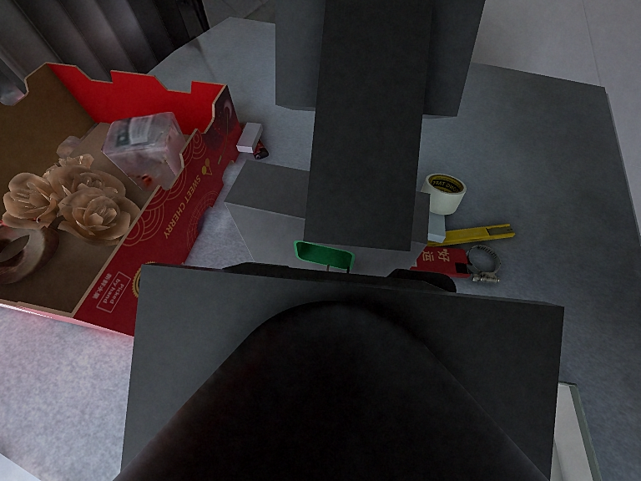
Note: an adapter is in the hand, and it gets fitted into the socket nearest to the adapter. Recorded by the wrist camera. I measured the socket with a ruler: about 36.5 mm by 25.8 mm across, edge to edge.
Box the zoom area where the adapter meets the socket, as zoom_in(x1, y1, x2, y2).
zoom_in(270, 190, 430, 350)
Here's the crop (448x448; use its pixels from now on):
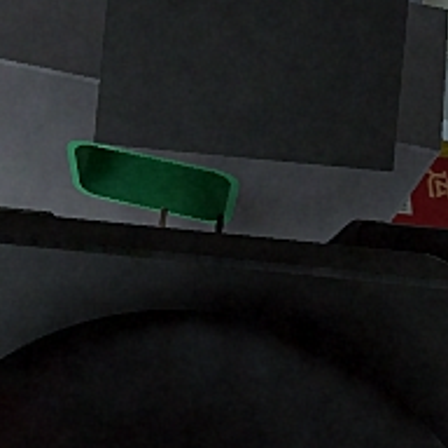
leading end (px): (192, 214)
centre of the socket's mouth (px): (151, 184)
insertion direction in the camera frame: [0.24, -0.84, 0.48]
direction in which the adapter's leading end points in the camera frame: [0.13, -0.91, 0.40]
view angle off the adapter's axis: 71°
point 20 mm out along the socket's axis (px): (130, 263)
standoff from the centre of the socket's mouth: 0.4 cm
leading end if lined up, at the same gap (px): (147, 200)
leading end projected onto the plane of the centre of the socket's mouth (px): (196, 199)

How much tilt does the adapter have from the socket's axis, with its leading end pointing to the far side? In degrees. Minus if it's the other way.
-6

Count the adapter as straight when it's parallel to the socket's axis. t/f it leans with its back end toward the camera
false

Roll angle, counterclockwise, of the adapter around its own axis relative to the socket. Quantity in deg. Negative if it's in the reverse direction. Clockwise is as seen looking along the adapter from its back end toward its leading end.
0

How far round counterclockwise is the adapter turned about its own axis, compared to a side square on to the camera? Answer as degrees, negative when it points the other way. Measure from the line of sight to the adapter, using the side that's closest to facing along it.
0

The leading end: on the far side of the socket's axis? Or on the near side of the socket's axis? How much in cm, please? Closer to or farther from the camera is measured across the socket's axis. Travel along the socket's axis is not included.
0.1 cm to the far side
